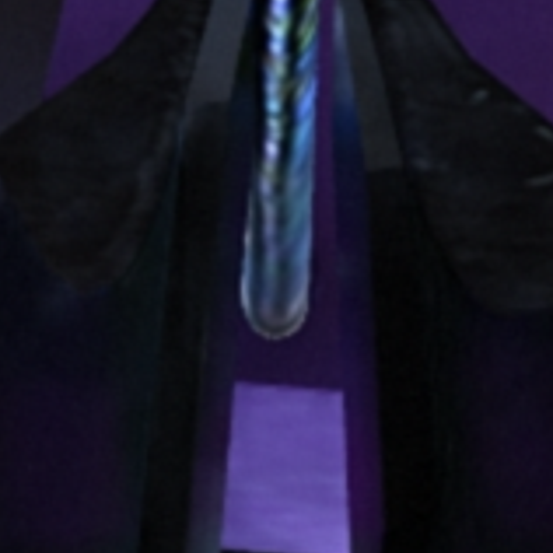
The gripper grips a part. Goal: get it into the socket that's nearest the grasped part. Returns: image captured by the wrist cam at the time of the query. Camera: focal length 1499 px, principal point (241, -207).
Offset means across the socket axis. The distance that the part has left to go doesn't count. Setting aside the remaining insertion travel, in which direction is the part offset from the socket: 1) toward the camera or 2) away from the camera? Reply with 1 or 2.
1
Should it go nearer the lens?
No
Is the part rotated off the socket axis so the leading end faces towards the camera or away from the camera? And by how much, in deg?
0°
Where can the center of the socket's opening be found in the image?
(278, 278)
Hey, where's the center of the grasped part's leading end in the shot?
(275, 303)
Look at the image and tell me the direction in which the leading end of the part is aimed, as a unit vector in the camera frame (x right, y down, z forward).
[-0.02, 0.73, 0.69]
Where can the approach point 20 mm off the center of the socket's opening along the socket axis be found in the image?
(283, 191)
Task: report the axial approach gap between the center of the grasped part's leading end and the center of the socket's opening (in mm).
5.5 mm
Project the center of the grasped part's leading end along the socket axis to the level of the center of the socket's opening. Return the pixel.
(274, 325)
